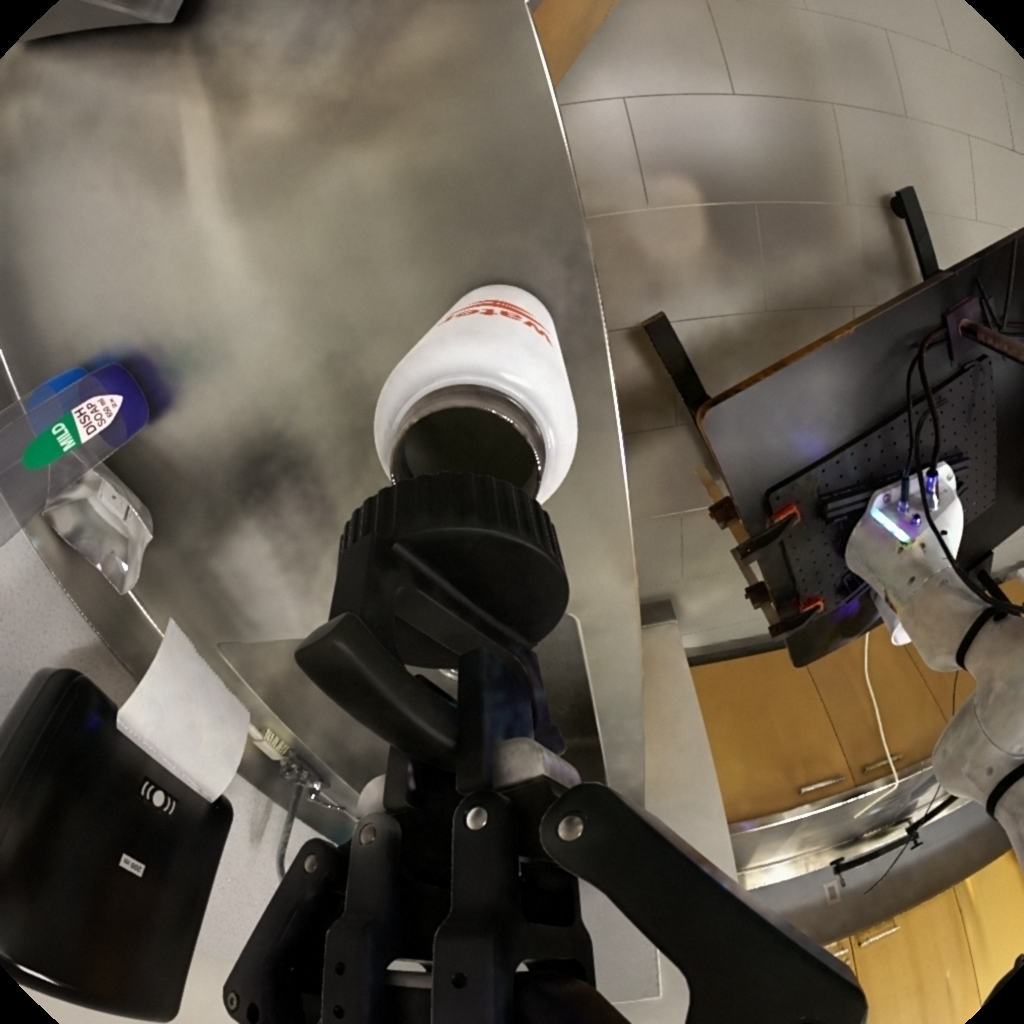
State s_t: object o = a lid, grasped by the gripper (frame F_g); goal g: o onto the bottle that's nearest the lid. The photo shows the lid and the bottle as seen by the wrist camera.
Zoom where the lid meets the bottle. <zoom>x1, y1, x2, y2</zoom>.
<zoom>280, 340, 710, 770</zoom>
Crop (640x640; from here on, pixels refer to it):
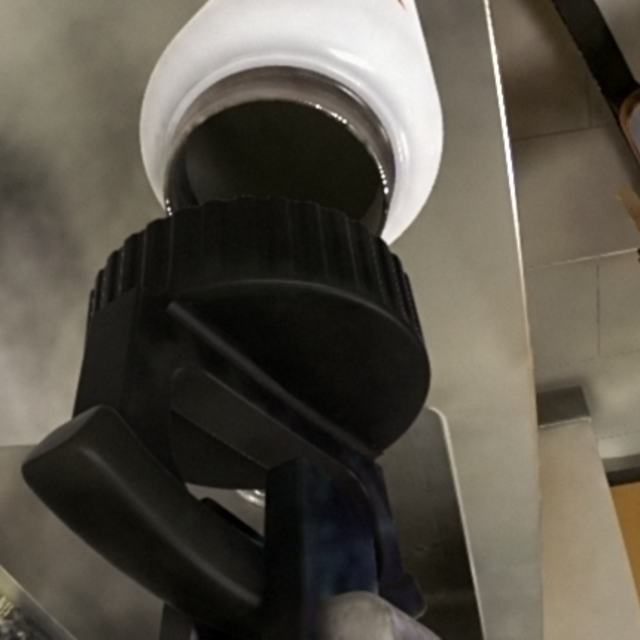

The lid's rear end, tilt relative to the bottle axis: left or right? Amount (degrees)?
right, 11.3°

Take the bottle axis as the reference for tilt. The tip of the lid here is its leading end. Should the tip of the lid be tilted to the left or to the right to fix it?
The tip should be tilted to the right.

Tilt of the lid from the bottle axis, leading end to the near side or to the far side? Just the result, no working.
near side

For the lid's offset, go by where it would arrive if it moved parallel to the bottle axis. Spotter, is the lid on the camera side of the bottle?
No

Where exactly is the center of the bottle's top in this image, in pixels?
(273, 203)

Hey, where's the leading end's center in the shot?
(251, 324)

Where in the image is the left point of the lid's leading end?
(88, 309)

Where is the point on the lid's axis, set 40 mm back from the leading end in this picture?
(262, 491)

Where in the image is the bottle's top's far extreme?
(253, 293)

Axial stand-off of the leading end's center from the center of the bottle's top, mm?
36.8 mm

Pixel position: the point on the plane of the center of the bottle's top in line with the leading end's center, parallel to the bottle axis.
(272, 232)
